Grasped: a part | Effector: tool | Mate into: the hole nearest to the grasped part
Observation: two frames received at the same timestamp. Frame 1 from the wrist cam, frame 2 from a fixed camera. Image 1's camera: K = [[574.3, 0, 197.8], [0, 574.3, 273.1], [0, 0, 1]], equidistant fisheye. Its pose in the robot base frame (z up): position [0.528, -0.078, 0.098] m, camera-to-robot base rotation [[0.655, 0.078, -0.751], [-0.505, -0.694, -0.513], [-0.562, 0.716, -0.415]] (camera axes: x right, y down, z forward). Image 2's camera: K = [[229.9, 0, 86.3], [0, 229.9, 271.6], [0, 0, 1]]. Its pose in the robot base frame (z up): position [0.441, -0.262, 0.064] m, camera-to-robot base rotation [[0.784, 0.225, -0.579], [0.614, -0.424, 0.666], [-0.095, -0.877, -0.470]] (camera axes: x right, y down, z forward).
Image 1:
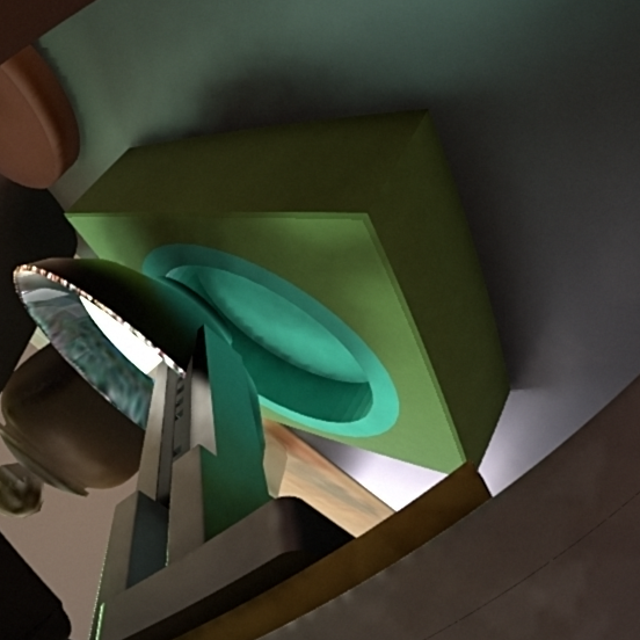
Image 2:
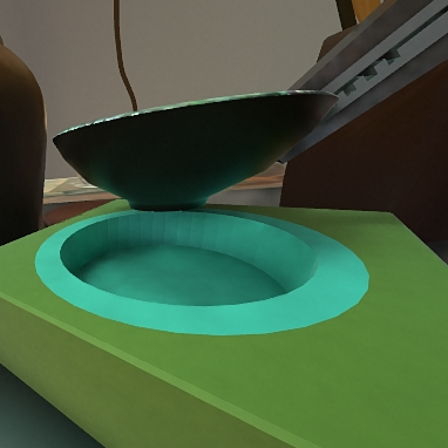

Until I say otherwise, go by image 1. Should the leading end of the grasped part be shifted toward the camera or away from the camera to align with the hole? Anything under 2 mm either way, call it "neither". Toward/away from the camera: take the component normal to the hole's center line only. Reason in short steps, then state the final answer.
Image 1: leading end at (190, 313), hole at (262, 351)
Image 2: leading end at (165, 204), hole at (168, 239)
Let g be the gap along the axis, d the offset away from image 1's camera, and s the offset to the right in image 1
s ≈ -23.4 mm
In image 1 it looks 2.3 mm out along the axis: 0.93 g + 0.37 d + 0.03 s = 2.3
In image 2 it looks -2.1 mm across the axis (right is positive): -0.93 d + 0.36 s = -2.1
Solving: g = 5.9 mm, d = -6.8 mm
So: Away
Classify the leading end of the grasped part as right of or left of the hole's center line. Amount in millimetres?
23.4 mm left
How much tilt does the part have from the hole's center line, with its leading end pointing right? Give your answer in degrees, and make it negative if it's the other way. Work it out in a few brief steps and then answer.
Leading end at (190, 313)
20 mm back along its center line: (145, 365)
If it were straight, that would be at (148, 367)
The difference has a component of 3.9 px left
At about 3.69 px/mm, that's 3.9 / 3.69 = 1.1 mm
Its back end leans asin(1.1 / 20) = 3° that way, so its leading end points right
So: 3
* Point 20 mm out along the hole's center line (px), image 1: (225, 405)
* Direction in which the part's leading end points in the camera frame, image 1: [0.60, -0.68, 0.41]
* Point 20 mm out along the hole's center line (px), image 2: (173, 174)
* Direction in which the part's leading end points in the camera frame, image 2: [0.09, 0.90, 0.42]
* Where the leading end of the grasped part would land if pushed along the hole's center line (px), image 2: (164, 218)
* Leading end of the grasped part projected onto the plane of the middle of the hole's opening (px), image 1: (202, 297)
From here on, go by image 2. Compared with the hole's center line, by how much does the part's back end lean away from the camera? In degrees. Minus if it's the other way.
3
